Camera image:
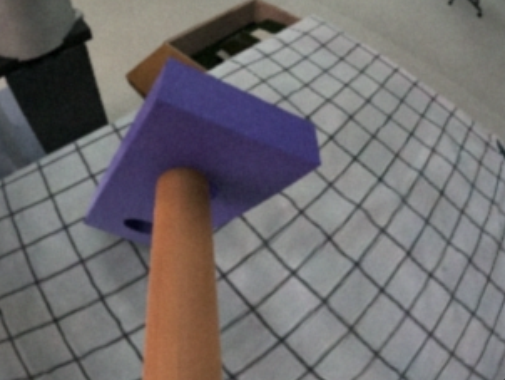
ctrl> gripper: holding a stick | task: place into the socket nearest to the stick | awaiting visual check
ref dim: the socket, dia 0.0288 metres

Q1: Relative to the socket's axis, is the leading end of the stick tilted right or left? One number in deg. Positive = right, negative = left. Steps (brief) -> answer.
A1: Leading end at (182, 184)
50 mm back along its center line: (182, 281)
If it were straight, that would be at (163, 287)
The difference has a component of 17.3 px right
At about 2.64 px/mm, that's 17.3 / 2.64 = 6.6 mm
Its back end leans asin(6.6 / 50) = 8° that way, so its leading end points left
So: -8

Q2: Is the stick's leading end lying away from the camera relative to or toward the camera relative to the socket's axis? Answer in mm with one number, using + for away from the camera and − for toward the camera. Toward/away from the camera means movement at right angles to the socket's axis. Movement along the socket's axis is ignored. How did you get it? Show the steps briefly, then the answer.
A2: Leading end at (182, 184), socket at (190, 189)
Gap along the axis ≈ 3.3 mm
Pushed straight in, it lands at (183, 178)
Its miss has a component of 10.4 px toward the camera
Scale that way ≈ 0.94 px/mm
Offset = 10.4 / 0.94 = 11.1 mm
So: -11.1

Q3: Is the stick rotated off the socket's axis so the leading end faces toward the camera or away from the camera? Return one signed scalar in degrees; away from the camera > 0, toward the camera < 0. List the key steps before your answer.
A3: If it were straight, the stick would be seen about 62° from end-on
It's seen about 49° from end-on
Its back end leans 62 - 49 = 13° toward the camera, so its leading end points away from the camera
So: 13

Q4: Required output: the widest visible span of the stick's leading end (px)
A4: 52 px

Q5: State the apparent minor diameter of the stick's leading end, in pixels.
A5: 33 px

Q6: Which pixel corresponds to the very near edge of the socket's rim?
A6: (193, 176)

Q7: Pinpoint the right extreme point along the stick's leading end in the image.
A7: (208, 185)

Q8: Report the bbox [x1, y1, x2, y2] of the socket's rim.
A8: [162, 175, 218, 201]

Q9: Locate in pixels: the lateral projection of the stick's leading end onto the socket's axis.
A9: (189, 195)
